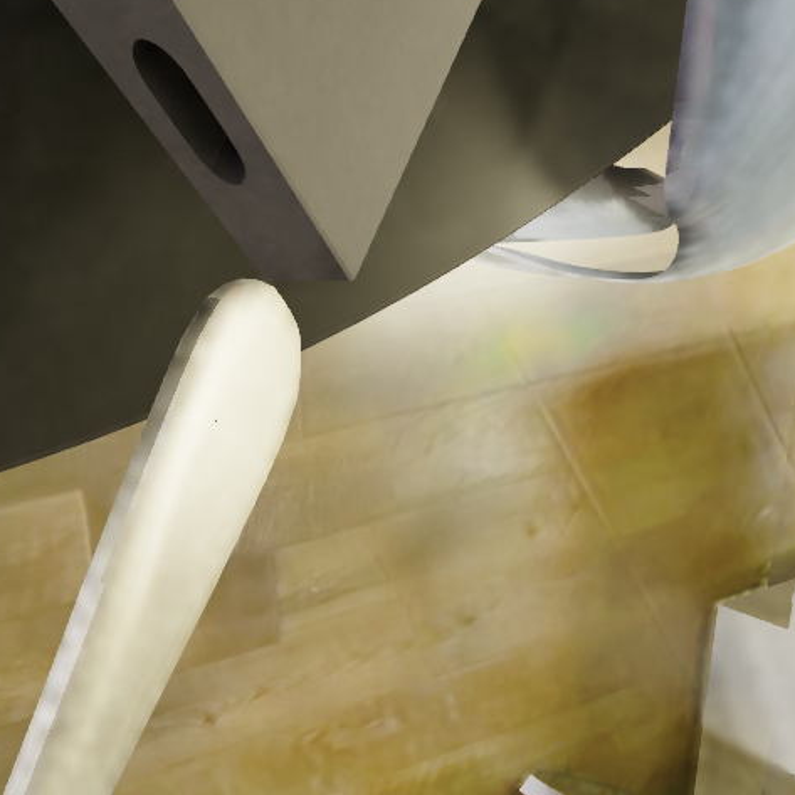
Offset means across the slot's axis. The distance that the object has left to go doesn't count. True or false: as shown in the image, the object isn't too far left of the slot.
True
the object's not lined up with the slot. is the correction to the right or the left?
to the left
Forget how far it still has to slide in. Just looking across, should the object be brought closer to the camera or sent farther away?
closer
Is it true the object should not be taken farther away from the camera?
Yes
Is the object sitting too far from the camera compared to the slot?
Yes
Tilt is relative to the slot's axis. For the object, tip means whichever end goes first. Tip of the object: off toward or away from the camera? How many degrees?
Away, 6°
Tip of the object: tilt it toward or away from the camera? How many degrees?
Toward, 6°
